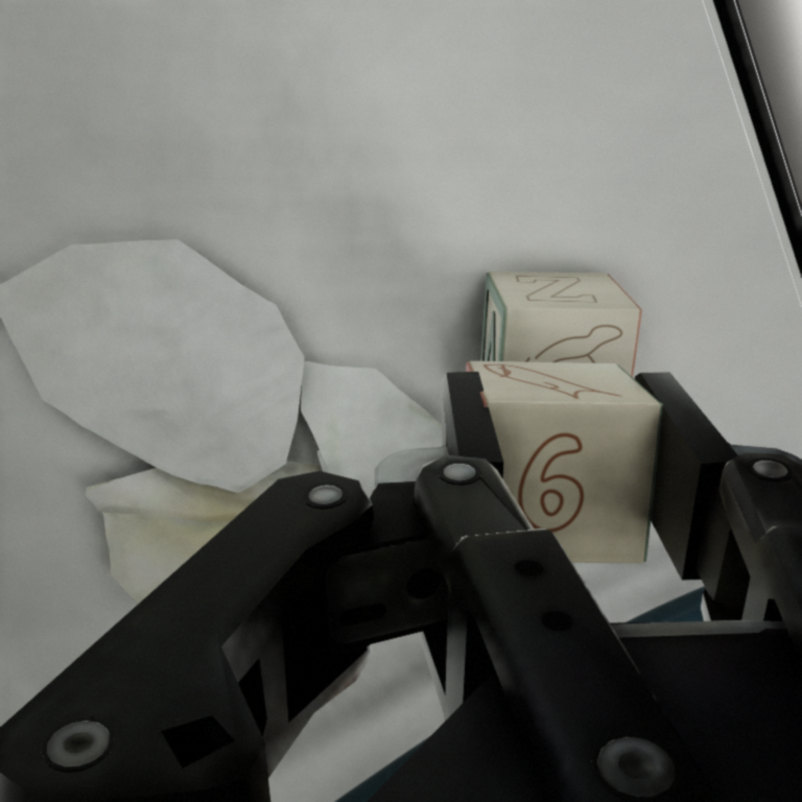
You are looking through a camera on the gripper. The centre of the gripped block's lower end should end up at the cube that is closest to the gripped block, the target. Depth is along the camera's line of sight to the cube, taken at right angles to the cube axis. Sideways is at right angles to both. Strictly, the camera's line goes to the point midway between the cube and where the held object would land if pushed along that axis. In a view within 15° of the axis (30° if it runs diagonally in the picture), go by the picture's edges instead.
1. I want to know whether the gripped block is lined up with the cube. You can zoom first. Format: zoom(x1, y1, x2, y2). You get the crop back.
zoom(340, 190, 720, 570)
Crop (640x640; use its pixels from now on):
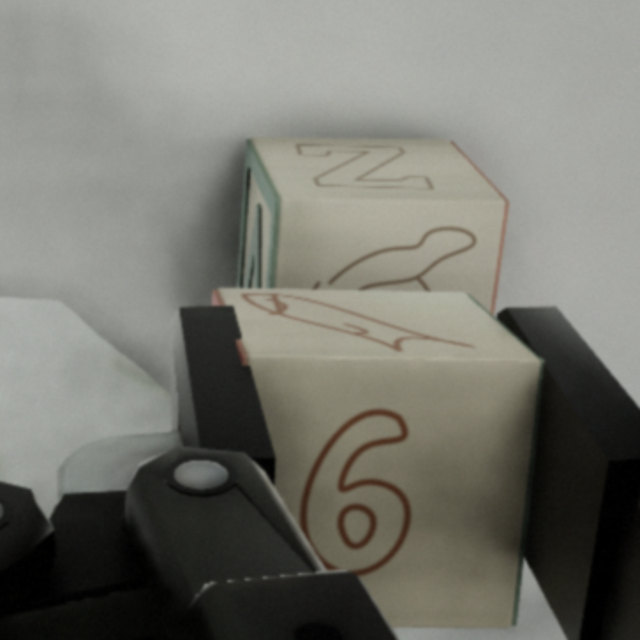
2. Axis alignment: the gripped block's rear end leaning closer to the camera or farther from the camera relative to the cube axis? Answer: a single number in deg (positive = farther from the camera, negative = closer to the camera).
-7
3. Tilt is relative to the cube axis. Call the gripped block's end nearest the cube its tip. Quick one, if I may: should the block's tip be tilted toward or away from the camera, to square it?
Toward
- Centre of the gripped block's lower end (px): [332, 408]
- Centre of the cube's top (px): [382, 305]
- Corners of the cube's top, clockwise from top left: [275, 197], [512, 199], [482, 407], [260, 406]
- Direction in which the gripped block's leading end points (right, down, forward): [-0.03, -0.27, 0.96]
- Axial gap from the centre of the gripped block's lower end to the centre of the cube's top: 0.0216 m
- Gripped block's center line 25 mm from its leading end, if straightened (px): [376, 510]
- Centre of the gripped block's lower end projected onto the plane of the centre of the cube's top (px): [303, 338]
